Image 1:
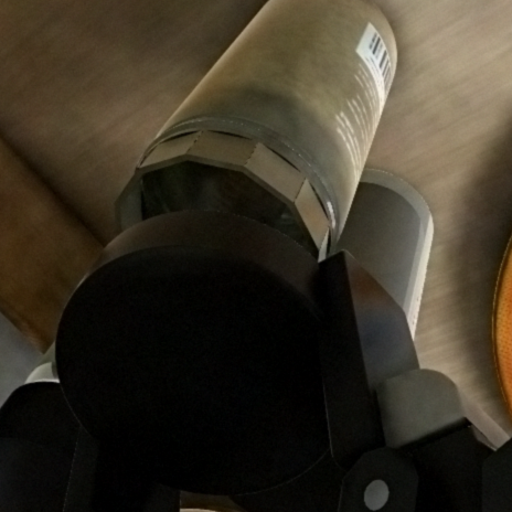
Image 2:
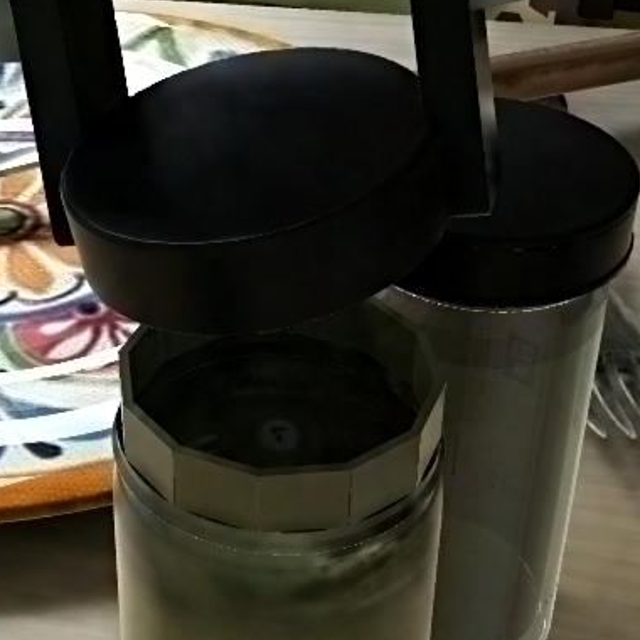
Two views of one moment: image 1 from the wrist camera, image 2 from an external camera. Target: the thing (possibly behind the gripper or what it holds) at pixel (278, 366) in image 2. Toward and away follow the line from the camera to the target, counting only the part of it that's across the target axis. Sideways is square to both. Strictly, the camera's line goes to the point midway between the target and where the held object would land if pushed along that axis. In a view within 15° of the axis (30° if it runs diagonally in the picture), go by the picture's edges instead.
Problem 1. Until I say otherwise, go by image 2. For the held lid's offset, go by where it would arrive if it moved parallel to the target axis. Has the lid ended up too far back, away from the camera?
Yes
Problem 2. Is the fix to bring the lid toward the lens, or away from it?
Toward the lens, 8 mm.
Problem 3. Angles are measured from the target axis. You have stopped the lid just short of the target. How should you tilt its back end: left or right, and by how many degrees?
Right, 12°
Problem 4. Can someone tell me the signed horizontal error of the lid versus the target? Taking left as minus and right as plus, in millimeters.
-2 mm
